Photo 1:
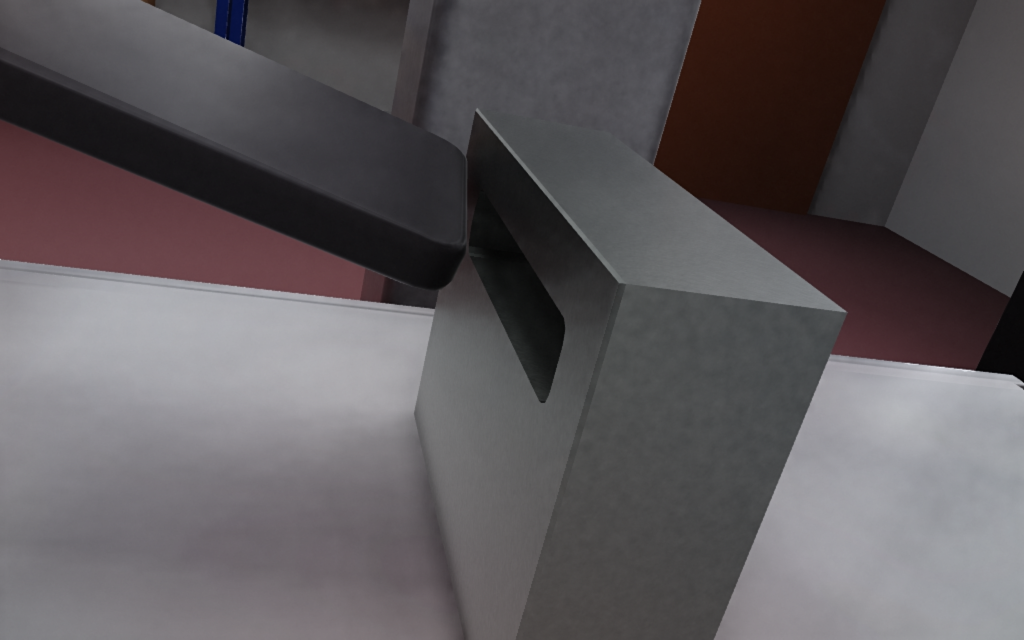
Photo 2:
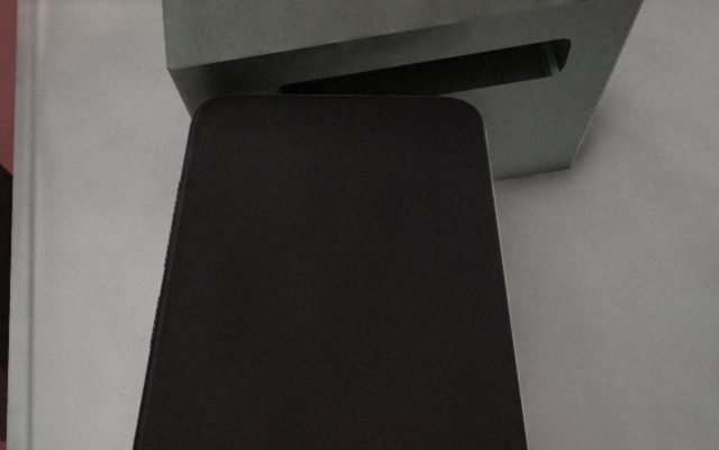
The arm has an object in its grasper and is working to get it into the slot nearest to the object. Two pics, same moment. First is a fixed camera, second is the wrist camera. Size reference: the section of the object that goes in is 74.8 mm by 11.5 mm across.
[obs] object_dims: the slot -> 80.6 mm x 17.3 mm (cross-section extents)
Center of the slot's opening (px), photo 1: (506, 278)
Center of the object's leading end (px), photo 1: (461, 215)
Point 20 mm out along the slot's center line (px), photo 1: (414, 267)
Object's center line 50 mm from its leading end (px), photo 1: (253, 125)
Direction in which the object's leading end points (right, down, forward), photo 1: [0.90, 0.37, 0.24]
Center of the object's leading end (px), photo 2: (337, 106)
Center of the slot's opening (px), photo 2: (422, 80)
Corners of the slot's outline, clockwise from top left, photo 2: (270, 87), (574, 36), (561, 74), (280, 121)
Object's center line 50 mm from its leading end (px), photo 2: (335, 266)
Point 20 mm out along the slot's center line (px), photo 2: (437, 144)
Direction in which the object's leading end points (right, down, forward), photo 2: [-0.01, -0.80, 0.59]
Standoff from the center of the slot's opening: 6.8 mm
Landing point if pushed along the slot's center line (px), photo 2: (334, 84)
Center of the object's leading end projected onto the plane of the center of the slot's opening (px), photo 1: (489, 219)

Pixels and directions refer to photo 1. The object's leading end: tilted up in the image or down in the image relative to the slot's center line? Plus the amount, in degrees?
Down, 15 degrees

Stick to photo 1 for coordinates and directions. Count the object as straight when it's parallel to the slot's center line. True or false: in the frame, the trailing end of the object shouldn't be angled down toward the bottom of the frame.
False

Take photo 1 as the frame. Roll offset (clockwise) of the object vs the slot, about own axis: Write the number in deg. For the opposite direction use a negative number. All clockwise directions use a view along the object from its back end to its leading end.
5

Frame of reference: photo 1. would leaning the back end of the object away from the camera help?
no

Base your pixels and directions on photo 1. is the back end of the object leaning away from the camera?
yes

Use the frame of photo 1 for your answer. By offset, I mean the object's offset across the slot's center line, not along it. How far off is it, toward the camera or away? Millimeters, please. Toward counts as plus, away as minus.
-20.9 mm

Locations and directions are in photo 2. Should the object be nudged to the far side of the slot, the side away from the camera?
Yes

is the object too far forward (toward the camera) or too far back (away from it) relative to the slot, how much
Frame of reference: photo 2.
too far forward, 7.2 mm
